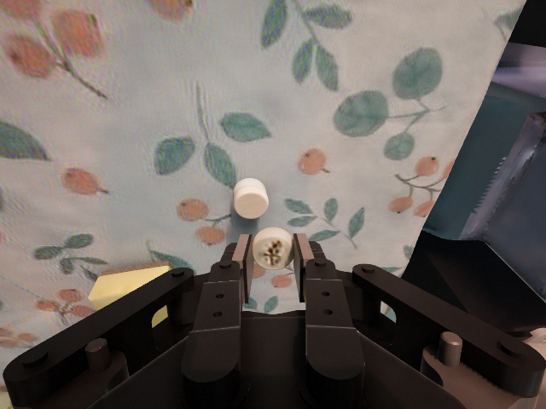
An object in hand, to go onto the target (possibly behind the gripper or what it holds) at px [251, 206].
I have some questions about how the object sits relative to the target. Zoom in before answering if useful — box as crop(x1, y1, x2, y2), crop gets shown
crop(190, 170, 300, 280)
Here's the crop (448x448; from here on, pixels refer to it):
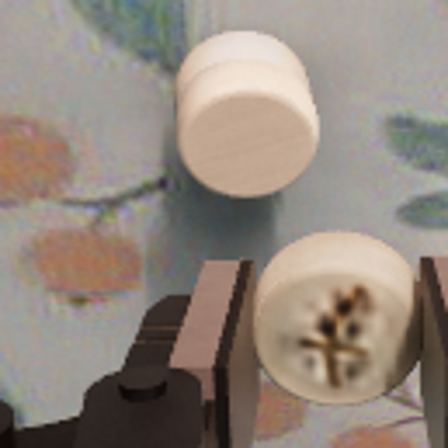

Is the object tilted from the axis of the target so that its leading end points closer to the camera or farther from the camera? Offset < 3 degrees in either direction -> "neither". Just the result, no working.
farther

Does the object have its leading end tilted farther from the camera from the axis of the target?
yes

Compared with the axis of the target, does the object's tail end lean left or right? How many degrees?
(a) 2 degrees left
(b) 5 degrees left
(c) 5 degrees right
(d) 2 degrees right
b

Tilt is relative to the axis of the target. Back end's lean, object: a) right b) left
b

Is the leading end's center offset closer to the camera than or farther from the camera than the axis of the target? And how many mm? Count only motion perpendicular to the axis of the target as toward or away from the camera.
1 mm farther
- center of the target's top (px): (248, 147)
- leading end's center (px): (338, 299)
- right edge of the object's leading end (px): (421, 295)
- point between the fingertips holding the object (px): (338, 341)
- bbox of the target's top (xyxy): [177, 89, 316, 200]
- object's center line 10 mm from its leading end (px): (337, 340)
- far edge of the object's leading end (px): (341, 368)
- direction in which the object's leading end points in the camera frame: [0.01, -0.42, 0.91]
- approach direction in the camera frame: [-0.09, -0.59, 0.80]
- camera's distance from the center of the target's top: 19.2 cm
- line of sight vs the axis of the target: 37 degrees
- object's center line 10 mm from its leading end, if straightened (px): (345, 351)
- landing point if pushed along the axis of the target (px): (317, 144)
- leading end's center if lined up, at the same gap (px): (255, 304)
